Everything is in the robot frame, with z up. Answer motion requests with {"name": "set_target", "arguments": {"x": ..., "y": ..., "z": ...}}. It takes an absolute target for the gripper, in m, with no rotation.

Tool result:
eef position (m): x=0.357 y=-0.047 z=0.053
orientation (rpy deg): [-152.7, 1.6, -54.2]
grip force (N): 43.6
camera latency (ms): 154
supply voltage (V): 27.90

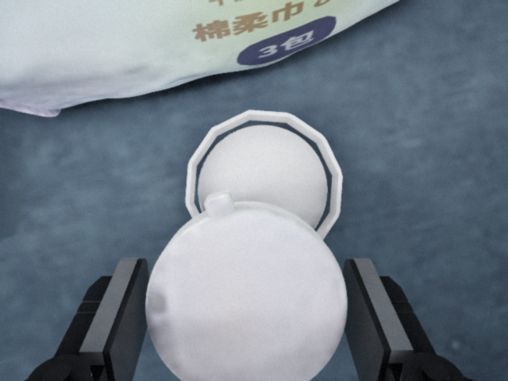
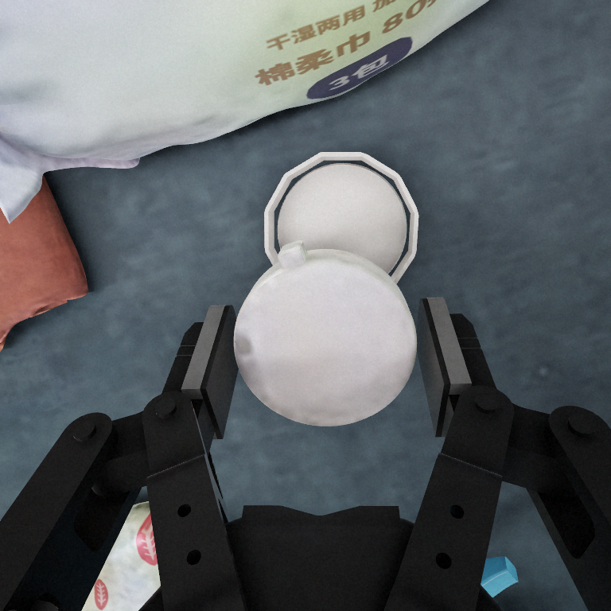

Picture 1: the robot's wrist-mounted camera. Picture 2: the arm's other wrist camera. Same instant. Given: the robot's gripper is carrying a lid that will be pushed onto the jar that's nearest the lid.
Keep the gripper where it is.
{"name": "set_target", "arguments": {"x": 0.357, "y": -0.047, "z": 0.053}}
